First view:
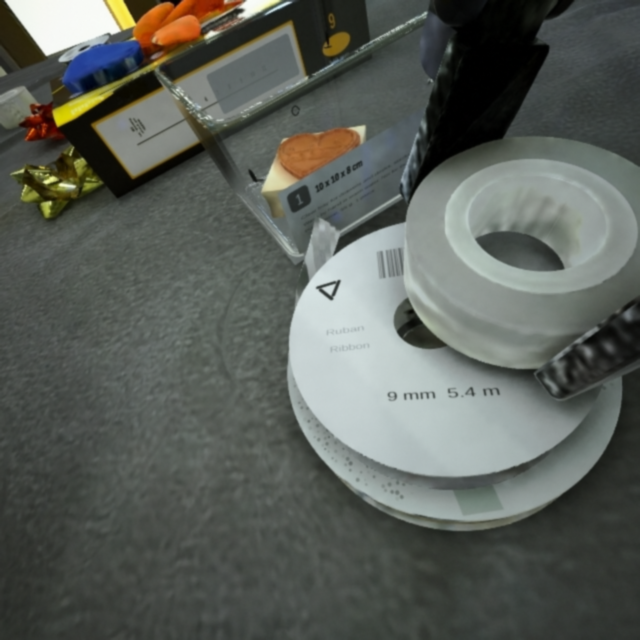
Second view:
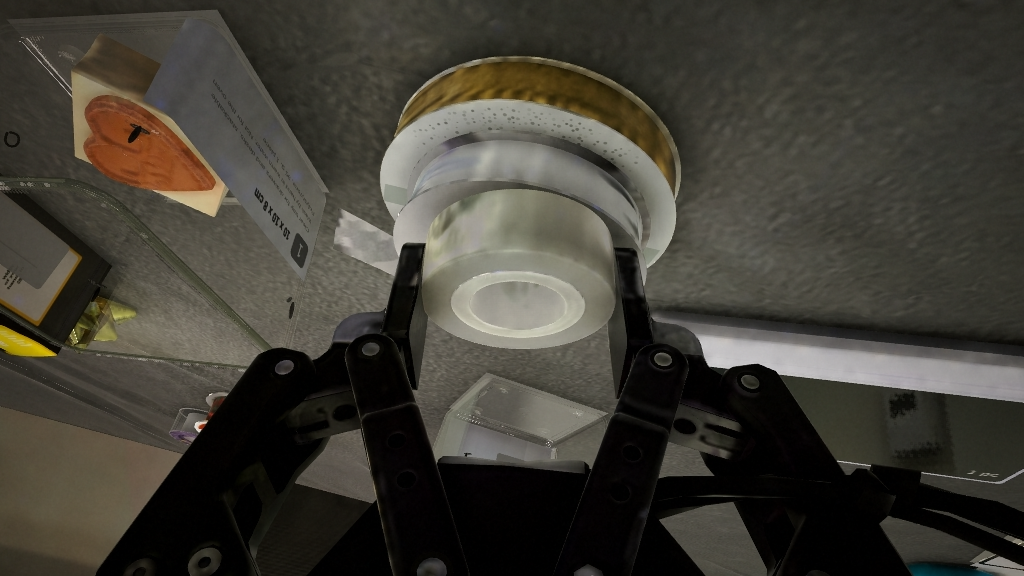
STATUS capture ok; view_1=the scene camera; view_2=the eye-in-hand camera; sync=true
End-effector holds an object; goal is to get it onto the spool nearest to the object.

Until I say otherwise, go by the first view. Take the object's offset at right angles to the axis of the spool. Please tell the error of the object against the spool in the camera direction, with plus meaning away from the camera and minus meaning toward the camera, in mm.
+12.7 mm

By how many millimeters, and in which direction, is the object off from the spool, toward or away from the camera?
12.7 mm away from the camera

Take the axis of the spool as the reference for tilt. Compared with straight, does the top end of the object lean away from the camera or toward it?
toward

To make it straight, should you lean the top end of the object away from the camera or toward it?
away

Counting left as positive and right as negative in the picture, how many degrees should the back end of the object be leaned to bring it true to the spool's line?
6°

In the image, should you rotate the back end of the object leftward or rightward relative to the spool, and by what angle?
Leftward, 6°

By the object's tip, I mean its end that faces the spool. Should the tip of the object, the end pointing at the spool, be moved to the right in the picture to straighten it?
Yes

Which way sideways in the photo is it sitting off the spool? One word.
right

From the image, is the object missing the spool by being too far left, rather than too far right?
No
